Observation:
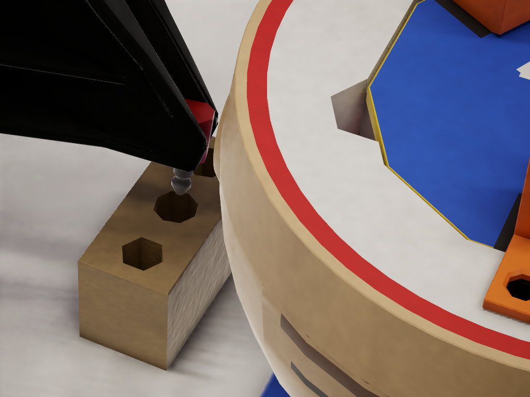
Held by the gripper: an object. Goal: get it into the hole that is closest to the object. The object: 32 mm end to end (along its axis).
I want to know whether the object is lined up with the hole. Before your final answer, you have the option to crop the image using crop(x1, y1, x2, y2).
crop(30, 40, 280, 290)
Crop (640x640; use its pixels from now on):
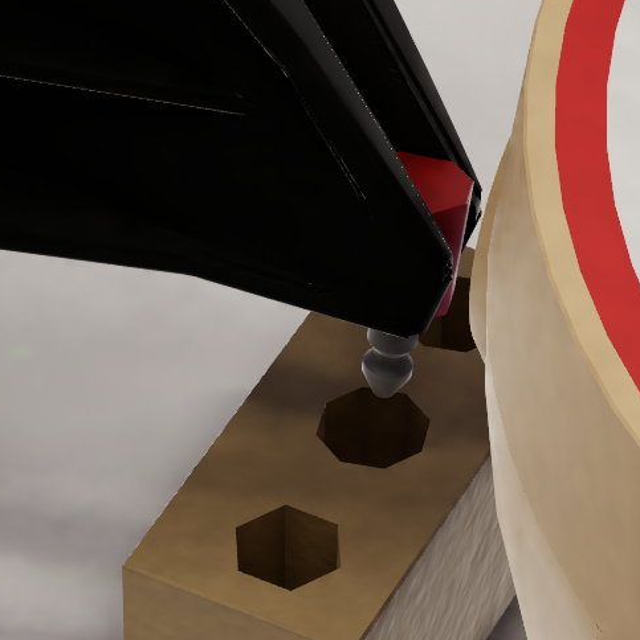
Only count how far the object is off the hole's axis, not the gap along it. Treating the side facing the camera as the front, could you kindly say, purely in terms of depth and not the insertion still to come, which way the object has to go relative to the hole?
Toward the back
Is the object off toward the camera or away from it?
toward
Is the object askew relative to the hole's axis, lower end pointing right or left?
Left
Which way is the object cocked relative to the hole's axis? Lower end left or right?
Left
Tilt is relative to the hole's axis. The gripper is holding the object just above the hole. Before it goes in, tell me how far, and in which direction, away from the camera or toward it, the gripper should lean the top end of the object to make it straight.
8 degrees, toward the camera
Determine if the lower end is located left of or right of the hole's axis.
Right
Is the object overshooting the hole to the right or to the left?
right
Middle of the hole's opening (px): (373, 427)
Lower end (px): (382, 393)
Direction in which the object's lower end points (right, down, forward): [-0.16, 0.78, 0.60]
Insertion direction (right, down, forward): [-0.05, 0.70, 0.71]
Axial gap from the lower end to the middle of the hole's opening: 11.9 mm
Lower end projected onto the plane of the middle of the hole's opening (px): (380, 462)
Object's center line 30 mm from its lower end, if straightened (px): (387, 210)
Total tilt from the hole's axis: 10°
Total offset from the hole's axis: 5.9 mm
